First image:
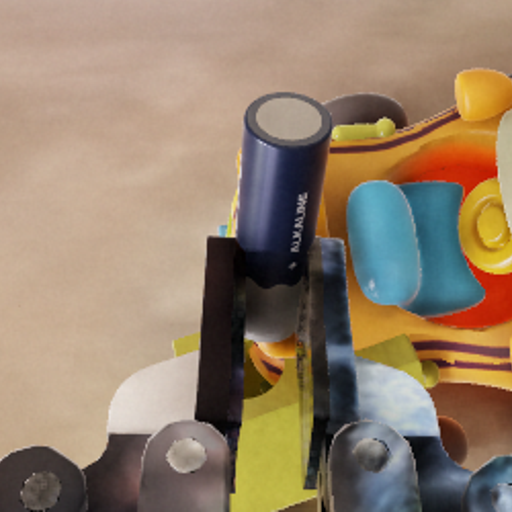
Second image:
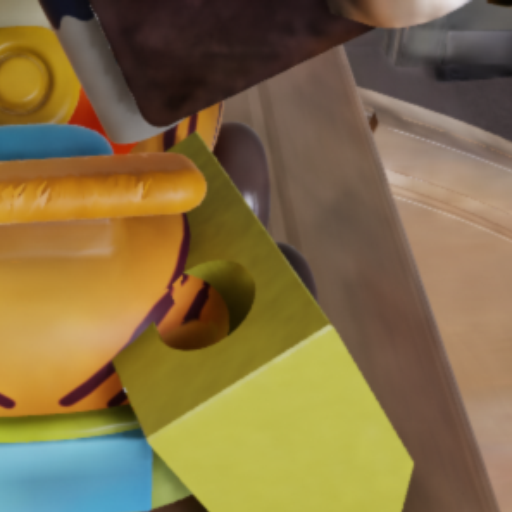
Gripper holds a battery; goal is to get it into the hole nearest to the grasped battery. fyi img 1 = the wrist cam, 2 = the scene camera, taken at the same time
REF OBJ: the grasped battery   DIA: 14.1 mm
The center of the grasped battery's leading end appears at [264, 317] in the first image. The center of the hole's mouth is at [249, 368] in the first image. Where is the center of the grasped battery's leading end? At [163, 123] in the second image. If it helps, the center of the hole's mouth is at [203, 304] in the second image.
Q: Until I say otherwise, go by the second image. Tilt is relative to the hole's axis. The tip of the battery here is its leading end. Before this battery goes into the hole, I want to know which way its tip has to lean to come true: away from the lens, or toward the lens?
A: Away from the lens
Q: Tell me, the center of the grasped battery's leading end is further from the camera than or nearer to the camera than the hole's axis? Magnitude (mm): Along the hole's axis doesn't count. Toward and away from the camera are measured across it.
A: 7.0 mm further
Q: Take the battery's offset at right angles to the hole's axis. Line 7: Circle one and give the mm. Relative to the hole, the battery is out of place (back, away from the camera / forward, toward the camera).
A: Back, away from the camera, 7.0 mm
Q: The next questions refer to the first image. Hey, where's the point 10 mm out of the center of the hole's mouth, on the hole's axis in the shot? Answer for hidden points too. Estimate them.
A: [238, 340]
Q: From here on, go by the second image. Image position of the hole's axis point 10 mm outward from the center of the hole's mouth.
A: [171, 259]
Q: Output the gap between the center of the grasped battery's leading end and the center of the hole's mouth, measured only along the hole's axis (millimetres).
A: 23.6
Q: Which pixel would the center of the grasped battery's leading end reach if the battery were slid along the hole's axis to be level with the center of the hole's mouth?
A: [237, 240]
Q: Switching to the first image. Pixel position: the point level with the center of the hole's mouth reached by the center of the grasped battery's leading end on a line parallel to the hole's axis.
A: [290, 389]
